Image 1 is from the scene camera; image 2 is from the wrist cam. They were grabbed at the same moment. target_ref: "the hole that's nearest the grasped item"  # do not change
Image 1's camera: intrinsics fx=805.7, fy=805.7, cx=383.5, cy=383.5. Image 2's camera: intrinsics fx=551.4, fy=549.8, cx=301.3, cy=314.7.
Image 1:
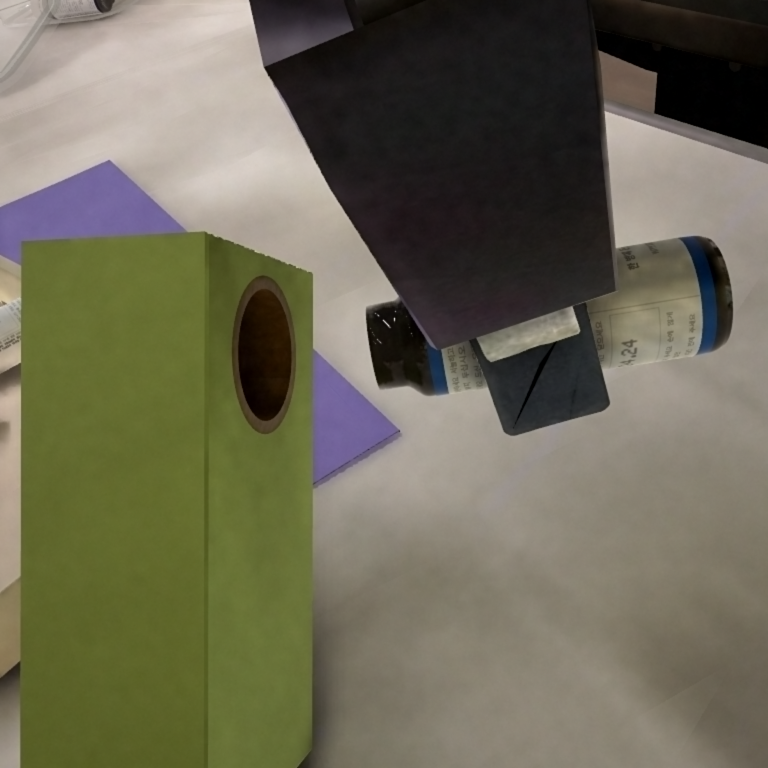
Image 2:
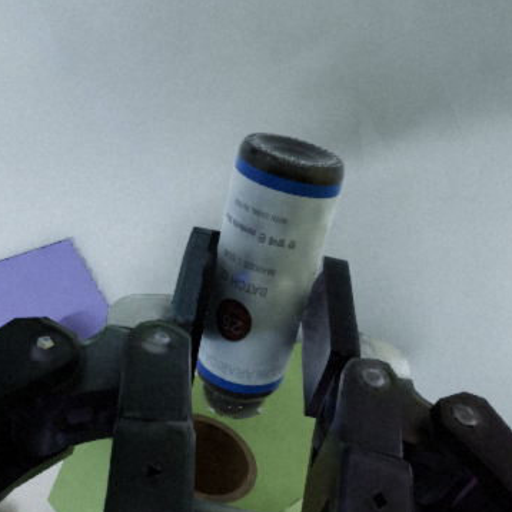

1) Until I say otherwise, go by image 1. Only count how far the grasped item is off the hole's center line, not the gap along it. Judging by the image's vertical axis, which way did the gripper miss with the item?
Up
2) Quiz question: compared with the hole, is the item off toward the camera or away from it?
Away from it
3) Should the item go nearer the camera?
Yes
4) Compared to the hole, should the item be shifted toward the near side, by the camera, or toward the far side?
Toward the near side, 1.1 mm.
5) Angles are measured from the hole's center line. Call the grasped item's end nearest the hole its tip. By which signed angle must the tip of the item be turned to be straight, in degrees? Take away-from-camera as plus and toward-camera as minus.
+10°
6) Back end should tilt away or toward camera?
toward
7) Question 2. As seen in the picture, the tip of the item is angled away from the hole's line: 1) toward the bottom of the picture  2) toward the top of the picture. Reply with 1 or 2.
1
